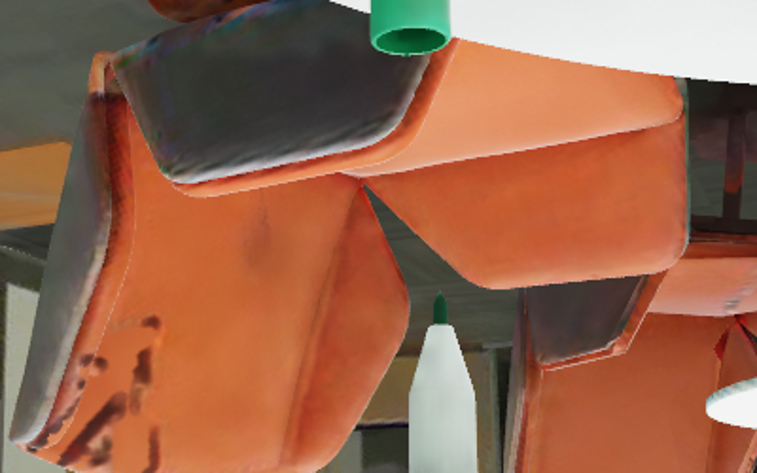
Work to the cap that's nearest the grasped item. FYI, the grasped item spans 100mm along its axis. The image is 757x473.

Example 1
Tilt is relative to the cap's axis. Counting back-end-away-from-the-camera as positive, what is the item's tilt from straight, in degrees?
-3.7 degrees

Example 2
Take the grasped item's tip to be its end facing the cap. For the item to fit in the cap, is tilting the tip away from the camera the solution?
No

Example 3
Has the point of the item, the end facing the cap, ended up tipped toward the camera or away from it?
Away from it

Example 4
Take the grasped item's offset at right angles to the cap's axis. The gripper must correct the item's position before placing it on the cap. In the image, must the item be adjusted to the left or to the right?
To the left
